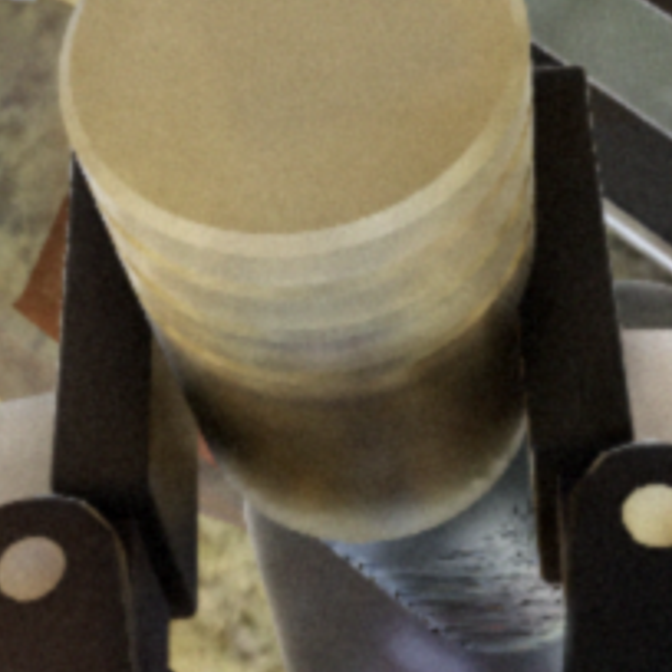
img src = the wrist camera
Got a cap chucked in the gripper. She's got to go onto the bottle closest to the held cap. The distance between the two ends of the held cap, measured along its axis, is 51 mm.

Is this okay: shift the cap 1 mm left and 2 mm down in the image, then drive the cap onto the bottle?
Not yet. That move goes the wrong way. Swing the cap's upper end 9 deg left and 8 deg down in the image, pivoting on its leading end. Move the cap 1 mm left and 2 mm up in the image. Then slide it straight on.
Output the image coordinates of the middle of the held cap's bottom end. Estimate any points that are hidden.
(365, 382)
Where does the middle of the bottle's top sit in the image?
(401, 413)
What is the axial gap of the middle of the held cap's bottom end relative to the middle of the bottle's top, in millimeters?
17
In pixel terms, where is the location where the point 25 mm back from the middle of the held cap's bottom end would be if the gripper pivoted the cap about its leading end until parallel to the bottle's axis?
(284, 286)
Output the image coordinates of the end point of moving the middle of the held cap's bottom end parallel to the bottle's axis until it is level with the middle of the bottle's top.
(408, 434)
